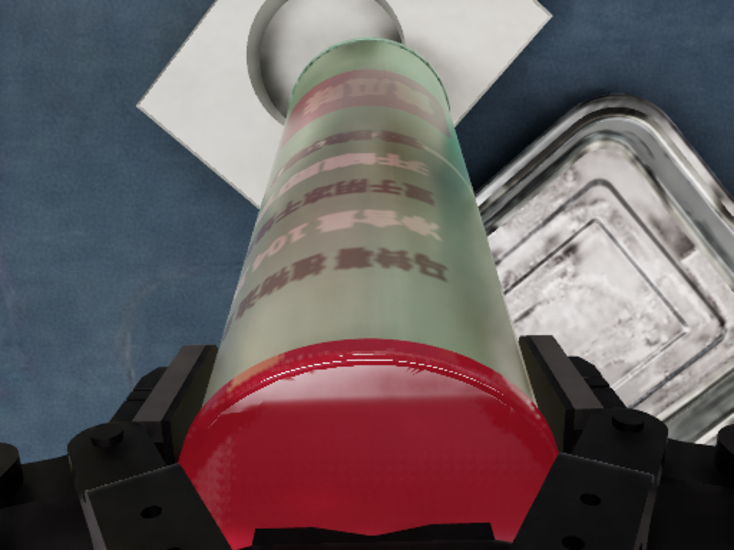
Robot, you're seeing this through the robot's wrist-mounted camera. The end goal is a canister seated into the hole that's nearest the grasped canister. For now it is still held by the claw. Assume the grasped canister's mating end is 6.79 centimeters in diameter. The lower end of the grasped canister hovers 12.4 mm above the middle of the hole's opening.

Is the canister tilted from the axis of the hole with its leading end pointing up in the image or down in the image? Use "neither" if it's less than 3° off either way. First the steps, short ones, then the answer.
Leading end at (368, 120)
50 mm back along its center line: (368, 167)
If it were straight, that would be at (365, 122)
The difference has a component of 46.0 px down in the image
At about 2.86 px/mm, that's 46.0 / 2.86 = 16.1 mm
Its back end leans asin(16.1 / 50) = 19° that way, so its leading end points up in the image
=> Up
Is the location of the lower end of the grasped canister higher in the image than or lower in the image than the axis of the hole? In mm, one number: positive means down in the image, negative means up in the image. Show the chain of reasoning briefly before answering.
Leading end at (368, 120), hole at (326, 58)
Gap along the axis ≈ 12.4 mm
Pushed straight in, it lands at (369, 119)
Its miss has a component of 61.5 px down in the image
Scale that way ≈ 2.39 px/mm
Offset = 61.5 / 2.39 = 25.7 mm
=> 25.7
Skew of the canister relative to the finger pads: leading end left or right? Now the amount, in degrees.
Right, 1°
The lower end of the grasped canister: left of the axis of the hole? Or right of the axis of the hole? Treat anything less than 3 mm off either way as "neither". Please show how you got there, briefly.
Leading end at (368, 120), hole at (326, 58)
Gap along the axis ≈ 12.4 mm
Pushed straight in, it lands at (369, 119)
Its miss has a component of 42.8 px right
Scale that way ≈ 2.3 px/mm
Offset = 42.8 / 2.3 = 18.6 mm
=> Right
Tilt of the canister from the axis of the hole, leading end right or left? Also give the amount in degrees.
Left, 1°
